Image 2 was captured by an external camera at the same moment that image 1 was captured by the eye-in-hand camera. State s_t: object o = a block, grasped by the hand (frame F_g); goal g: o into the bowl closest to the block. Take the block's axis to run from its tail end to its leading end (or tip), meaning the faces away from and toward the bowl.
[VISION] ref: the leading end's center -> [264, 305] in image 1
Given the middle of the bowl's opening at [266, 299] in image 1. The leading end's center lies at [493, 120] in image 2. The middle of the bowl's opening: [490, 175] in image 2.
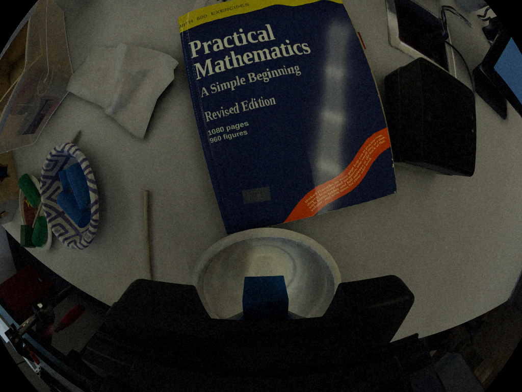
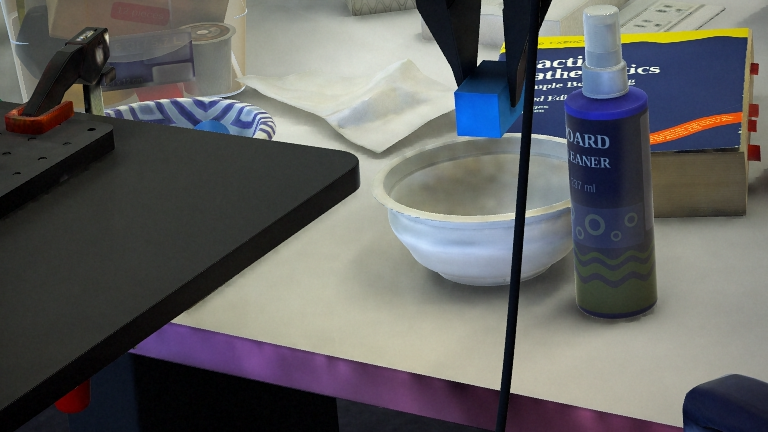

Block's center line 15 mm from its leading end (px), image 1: [265, 317]
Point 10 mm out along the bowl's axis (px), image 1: [266, 305]
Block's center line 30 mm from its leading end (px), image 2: [490, 76]
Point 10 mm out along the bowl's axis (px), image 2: [489, 161]
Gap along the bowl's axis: 31 mm
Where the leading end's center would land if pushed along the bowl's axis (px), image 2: [496, 165]
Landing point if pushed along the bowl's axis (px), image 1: [263, 284]
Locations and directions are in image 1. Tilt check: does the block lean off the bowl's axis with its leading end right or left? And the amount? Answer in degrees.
0°
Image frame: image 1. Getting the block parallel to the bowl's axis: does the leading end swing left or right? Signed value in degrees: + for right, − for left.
0
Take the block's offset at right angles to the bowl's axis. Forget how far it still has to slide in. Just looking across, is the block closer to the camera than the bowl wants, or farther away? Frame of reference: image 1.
closer
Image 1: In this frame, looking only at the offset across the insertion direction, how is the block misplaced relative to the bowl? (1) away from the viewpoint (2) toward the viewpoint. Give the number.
2
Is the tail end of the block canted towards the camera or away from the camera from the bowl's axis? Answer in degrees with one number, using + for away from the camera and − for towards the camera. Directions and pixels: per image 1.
1
